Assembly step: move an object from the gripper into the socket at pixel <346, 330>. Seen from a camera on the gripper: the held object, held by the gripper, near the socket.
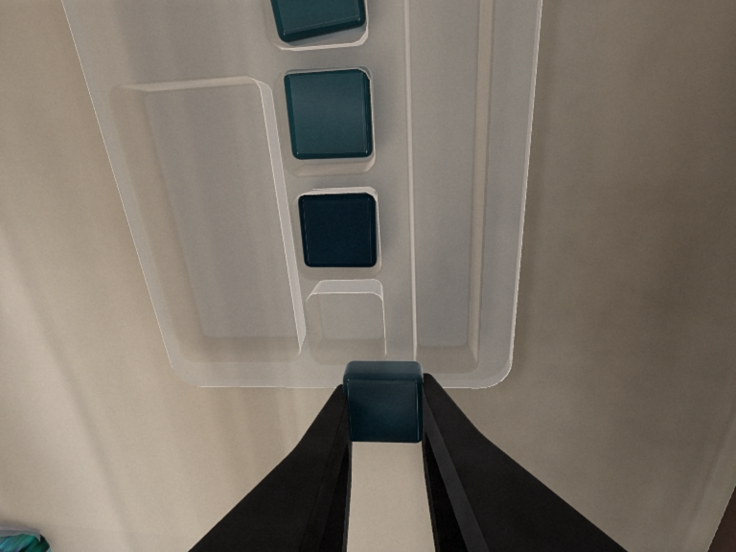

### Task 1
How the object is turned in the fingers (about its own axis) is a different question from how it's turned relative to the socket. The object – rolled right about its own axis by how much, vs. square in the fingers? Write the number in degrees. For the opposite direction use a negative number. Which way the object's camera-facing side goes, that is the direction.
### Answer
0

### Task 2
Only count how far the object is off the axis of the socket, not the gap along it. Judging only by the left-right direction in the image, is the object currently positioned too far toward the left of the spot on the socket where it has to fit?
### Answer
No

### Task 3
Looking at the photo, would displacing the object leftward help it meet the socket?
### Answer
Yes

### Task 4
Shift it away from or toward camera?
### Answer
Toward

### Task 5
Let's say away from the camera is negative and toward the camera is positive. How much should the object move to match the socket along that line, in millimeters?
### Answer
+11.8 mm

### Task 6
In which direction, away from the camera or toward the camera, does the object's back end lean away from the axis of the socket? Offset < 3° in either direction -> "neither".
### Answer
toward

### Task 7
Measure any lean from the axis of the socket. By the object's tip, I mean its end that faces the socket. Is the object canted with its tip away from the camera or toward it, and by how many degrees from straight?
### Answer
Tip away from the camera, 6°
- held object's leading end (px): (384, 390)
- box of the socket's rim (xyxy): [302, 292, 386, 364]
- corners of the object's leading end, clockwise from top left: (346, 357), (421, 358), (422, 422), (351, 421)
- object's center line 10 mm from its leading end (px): (383, 412)
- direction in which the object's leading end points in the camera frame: [0.09, -0.30, 0.95]
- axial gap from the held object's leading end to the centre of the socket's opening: 8.4 mm
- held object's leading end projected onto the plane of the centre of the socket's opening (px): (386, 372)
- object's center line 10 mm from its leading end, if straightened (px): (382, 416)
